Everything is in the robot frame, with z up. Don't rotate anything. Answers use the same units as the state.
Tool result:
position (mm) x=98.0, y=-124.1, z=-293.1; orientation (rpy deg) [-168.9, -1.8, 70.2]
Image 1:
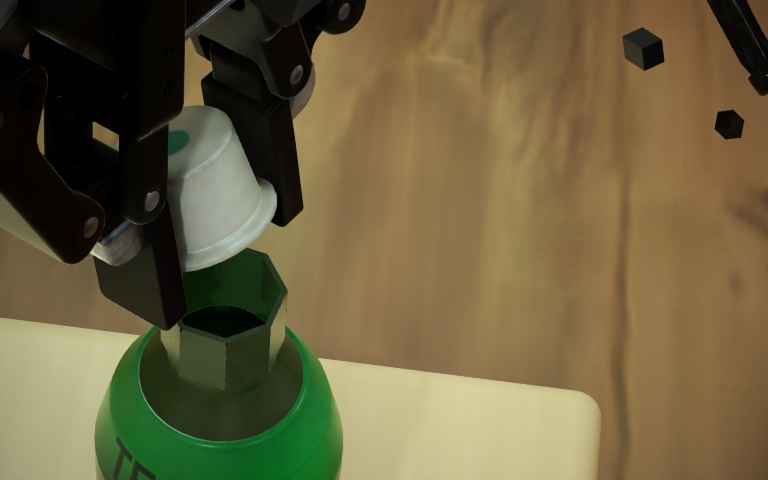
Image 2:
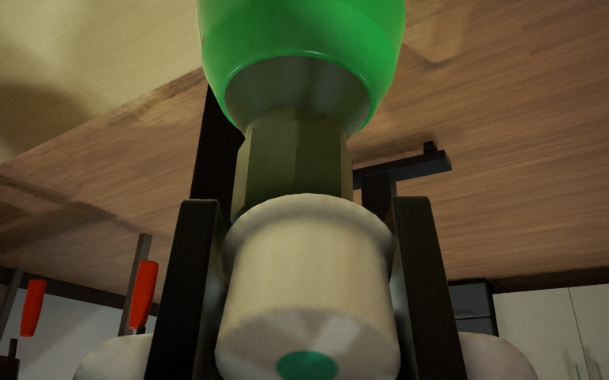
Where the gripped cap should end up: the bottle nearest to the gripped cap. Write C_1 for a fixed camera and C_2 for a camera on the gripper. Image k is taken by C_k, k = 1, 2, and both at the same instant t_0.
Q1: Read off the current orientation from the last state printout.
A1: [-168.9, -1.8, 70.2]

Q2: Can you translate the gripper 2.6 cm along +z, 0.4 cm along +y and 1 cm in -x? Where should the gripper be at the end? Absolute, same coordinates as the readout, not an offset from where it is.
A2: x=88.0, y=-120.1, z=-267.1
